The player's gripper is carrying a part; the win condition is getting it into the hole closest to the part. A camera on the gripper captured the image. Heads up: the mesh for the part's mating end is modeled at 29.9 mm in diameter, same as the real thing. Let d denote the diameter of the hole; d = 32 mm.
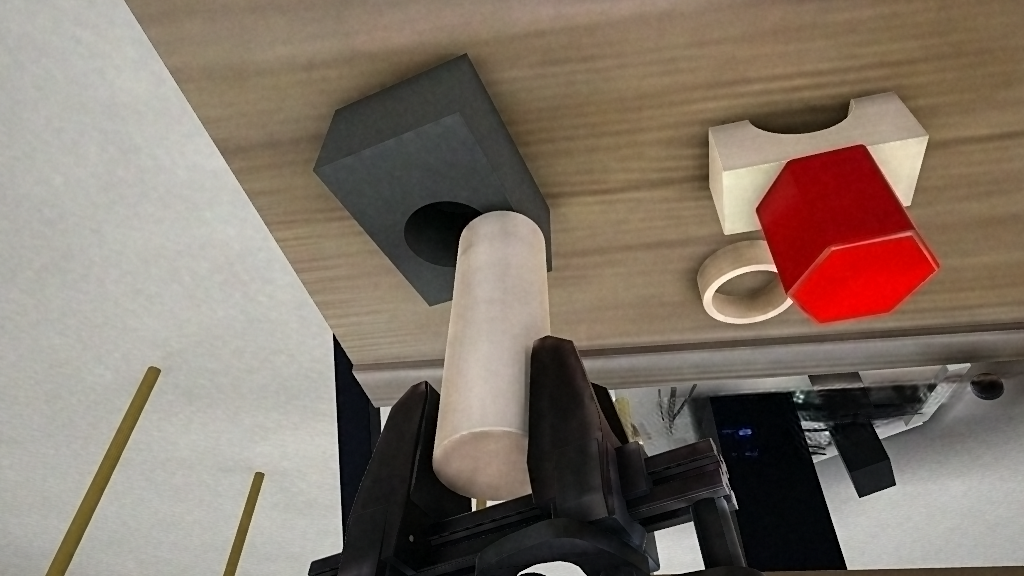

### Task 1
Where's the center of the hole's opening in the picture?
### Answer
[449, 236]
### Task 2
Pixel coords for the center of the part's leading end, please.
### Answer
[502, 245]
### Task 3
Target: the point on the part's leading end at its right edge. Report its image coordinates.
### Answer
[544, 249]
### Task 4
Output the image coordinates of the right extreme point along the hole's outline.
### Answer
[495, 240]
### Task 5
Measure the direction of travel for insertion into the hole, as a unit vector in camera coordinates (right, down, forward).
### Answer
[0.01, -0.75, 0.66]
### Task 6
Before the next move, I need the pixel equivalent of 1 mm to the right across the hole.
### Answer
2.9
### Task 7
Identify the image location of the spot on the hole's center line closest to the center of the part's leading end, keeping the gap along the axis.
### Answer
[448, 242]
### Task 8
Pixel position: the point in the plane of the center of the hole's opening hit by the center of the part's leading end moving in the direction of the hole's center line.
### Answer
[502, 238]
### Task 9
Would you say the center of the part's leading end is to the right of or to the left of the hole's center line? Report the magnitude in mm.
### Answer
Right, 18.4 mm
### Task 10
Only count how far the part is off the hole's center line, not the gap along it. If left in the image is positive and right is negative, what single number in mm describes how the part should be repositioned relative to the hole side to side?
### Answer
+18.4 mm
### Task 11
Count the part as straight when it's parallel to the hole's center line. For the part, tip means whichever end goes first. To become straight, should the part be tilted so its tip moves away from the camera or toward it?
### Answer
It should be tilted so its tip moves toward the camera.
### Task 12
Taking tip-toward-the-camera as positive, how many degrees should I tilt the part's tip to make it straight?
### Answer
8 degrees
